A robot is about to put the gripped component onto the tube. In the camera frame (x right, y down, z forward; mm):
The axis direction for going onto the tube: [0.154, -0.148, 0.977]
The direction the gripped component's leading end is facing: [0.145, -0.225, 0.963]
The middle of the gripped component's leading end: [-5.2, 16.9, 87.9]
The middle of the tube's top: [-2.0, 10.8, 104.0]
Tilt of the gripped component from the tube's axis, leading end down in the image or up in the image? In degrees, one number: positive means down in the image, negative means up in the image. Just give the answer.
-5
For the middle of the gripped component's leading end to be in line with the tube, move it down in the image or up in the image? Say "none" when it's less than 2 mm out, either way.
up
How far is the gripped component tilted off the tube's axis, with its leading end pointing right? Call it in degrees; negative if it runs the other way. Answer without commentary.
0
